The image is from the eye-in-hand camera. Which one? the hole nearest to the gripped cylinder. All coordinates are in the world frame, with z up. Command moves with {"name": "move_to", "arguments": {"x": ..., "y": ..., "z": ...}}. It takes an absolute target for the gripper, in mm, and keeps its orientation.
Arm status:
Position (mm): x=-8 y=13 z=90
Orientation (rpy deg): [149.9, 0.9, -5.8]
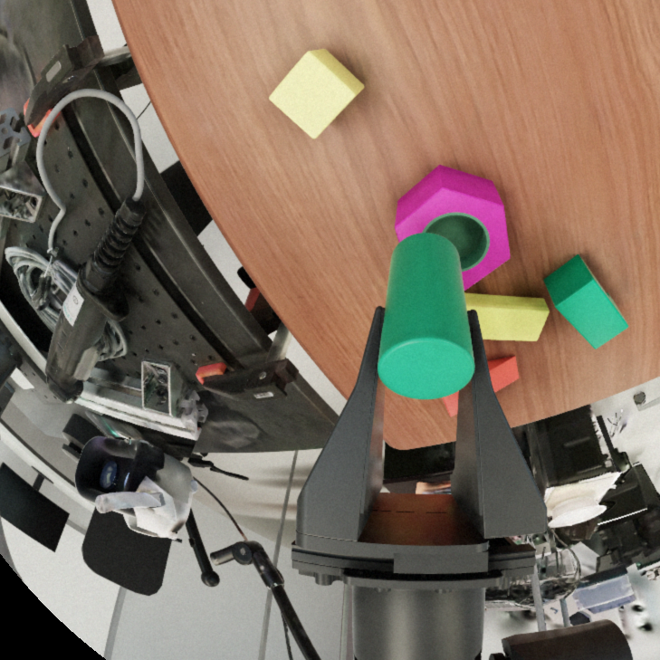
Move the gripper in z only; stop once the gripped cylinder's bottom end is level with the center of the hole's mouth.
{"name": "move_to", "arguments": {"x": -8, "y": 13, "z": 66}}
